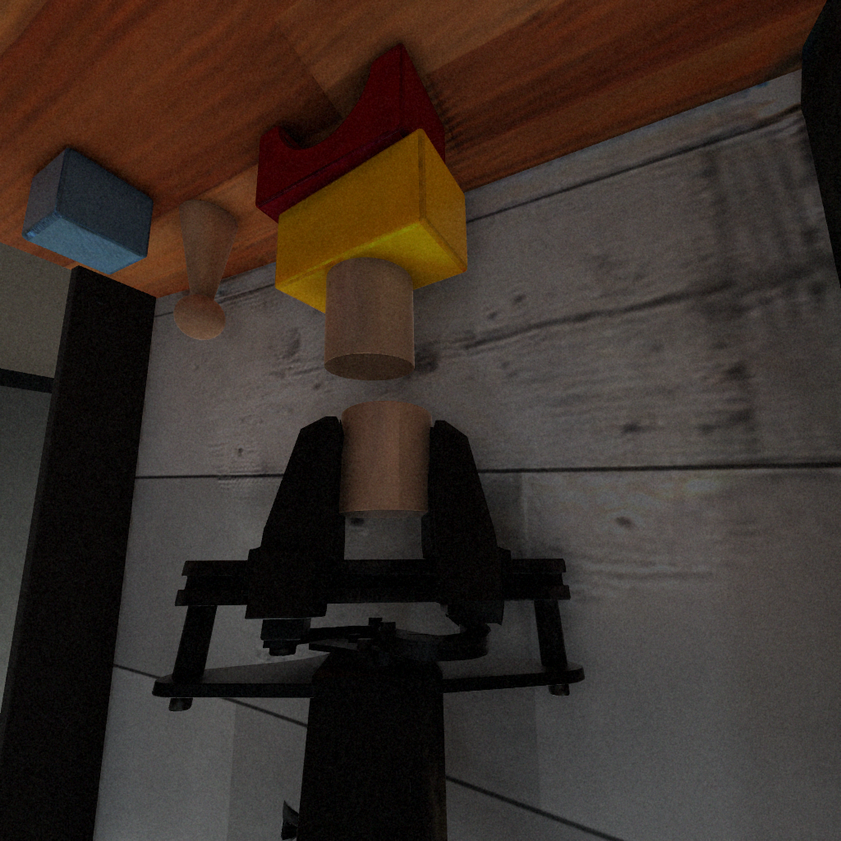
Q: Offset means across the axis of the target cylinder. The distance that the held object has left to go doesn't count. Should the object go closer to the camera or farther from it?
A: Closer
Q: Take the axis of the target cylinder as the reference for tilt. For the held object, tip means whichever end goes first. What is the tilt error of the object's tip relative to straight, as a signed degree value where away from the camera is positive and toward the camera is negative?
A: +10°
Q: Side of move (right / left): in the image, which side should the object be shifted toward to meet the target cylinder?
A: Left
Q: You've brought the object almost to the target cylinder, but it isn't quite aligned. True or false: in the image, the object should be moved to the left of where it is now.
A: True
